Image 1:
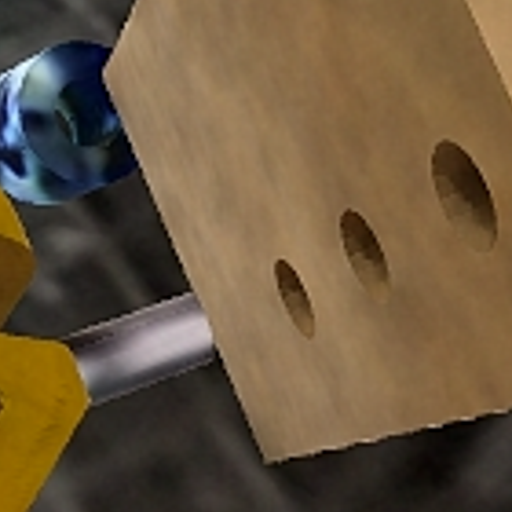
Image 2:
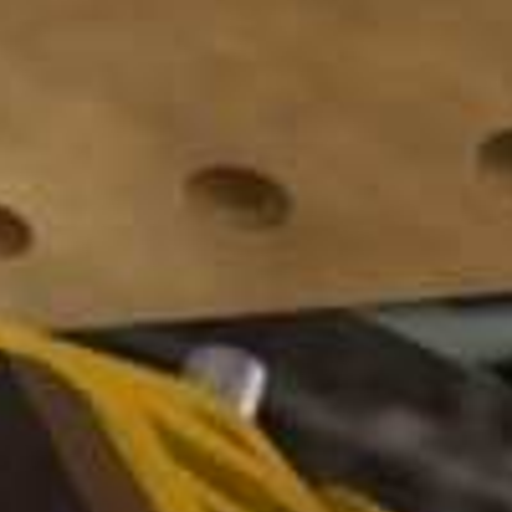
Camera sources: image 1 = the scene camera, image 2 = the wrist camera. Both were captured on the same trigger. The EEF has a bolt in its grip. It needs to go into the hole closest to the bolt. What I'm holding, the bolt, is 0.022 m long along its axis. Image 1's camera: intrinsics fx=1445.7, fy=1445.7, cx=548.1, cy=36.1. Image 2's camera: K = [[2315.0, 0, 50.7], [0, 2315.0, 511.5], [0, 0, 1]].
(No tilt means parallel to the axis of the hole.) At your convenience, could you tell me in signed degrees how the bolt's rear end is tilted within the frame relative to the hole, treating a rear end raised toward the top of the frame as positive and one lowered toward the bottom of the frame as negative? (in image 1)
+4.2°

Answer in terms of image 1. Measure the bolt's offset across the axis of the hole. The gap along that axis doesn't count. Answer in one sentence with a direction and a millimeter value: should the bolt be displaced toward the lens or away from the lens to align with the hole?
It should be displaced 2.5 mm away from the lens.
